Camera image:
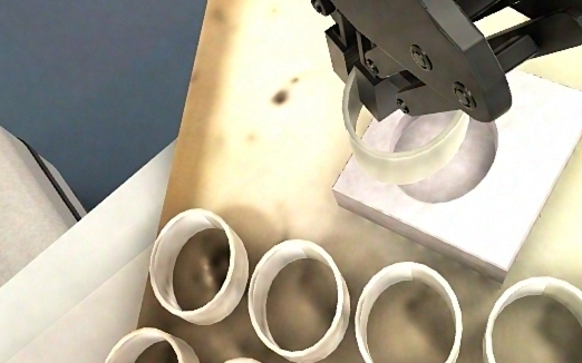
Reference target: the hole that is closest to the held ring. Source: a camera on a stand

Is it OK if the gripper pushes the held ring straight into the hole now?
No. Shift the held ring 8 mm to the right and 6 mm further from the camera. Then push it straight in.
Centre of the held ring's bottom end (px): (408, 122)
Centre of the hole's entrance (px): (441, 146)
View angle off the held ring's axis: 25 degrees
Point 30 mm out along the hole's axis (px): (442, 101)
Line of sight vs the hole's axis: 22 degrees
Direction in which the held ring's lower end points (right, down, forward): [0.34, 0.34, 0.88]
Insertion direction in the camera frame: [0.34, 0.33, 0.88]
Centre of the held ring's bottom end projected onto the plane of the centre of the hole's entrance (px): (412, 167)
